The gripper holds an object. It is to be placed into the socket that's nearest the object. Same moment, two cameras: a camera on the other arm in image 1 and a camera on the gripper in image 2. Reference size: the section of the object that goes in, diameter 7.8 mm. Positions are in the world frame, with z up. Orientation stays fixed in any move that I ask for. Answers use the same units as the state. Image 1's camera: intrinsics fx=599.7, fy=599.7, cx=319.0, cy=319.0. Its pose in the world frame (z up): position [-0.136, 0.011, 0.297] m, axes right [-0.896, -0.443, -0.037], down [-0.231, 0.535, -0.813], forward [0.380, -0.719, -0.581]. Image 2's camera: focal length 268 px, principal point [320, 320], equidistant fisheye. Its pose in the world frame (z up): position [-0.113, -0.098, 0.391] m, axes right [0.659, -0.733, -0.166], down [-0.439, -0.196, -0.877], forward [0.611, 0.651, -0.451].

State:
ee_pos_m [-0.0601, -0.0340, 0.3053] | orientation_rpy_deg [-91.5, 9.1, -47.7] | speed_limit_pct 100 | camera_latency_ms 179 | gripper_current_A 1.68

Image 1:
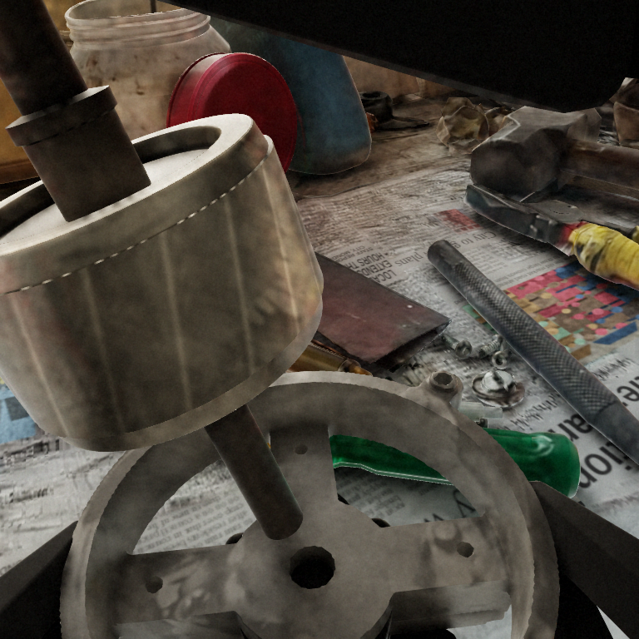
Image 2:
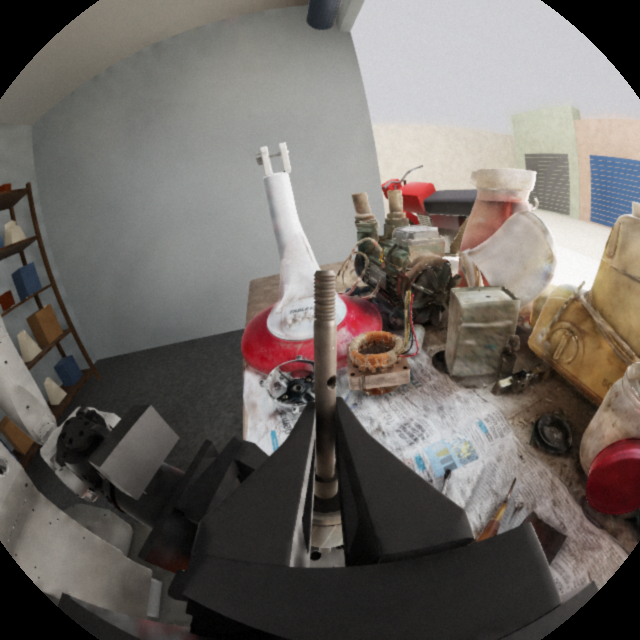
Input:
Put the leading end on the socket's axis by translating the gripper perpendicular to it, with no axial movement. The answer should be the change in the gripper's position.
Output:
[-0.0074, 0.0034, 0.0000]
